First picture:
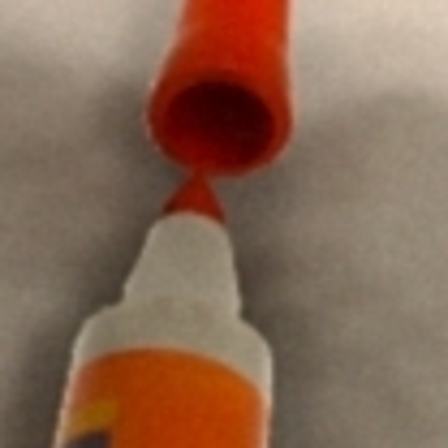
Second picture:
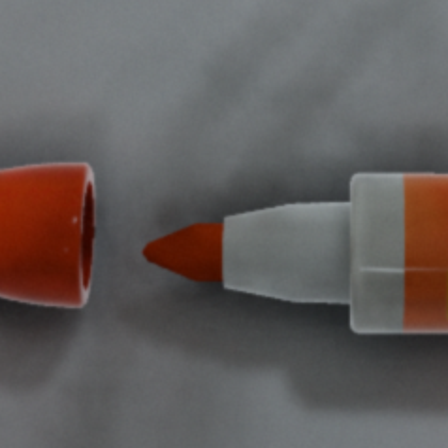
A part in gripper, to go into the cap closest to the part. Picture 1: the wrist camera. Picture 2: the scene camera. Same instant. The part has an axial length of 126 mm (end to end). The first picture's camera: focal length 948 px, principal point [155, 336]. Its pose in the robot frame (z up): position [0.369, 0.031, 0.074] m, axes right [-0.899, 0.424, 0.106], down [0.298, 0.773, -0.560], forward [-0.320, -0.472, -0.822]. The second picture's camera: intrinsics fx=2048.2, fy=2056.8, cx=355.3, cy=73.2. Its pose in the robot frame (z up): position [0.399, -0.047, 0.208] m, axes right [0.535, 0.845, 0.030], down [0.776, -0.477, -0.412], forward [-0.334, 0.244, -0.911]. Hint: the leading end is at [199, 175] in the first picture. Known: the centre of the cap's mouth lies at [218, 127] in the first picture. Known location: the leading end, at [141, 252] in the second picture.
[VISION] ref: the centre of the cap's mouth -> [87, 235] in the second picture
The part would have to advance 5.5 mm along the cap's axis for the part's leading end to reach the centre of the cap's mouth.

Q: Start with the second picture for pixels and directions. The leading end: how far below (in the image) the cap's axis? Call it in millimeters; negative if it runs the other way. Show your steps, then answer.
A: Leading end at [141, 252], cap at [87, 235]
Gap along the axis ≈ 5.5 mm
Pushed straight in, it lands at [88, 250]
Its miss has a component of 15.0 px toward the bottom of the picture
Scale that way ≈ 9.78 px/mm
Offset = 15.0 / 9.78 = 1.5 mm
So: 1.5
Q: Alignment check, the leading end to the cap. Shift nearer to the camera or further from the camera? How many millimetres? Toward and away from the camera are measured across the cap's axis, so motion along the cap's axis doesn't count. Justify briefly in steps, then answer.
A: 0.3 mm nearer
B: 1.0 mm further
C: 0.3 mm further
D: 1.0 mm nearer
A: The second picture: leading end at [141, 252], cap at [87, 235]
The first picture: leading end at [199, 175], cap at [218, 127]
Let g be the gap along the axis, d the offset away from the second picture's camera, and s the offset downward in the second picture
s ≈ 1.5 mm
In the second picture it looks 5.6 mm out along the axis: 0.99 g + 0.1 d = 5.6
In the first picture it looks 4.8 mm out along the axis: 0.68 g + 0.7 d + 0.21 s = 4.8
Solving: g = 5.6 mm, d = 1.0 mm
So: D
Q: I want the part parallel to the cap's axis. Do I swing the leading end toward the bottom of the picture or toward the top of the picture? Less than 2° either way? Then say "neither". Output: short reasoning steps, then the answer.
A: Leading end at [141, 252]
30 mm back along its center line: [431, 252]
If it were straight, that would be at [431, 260]
The difference has a component of 7.3 px toward the top of the picture
At about 9.74 px/mm, that's 7.3 / 9.74 = 0.7 mm
Its back end leans asin(0.7 / 30) = 1° that way, so its leading end points toward the bottom of the picture
So: neither
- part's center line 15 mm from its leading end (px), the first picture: [182, 294]
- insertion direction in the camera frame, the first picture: [0.14, -0.81, 0.57]
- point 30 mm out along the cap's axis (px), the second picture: [379, 243]
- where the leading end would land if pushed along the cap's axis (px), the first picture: [205, 136]
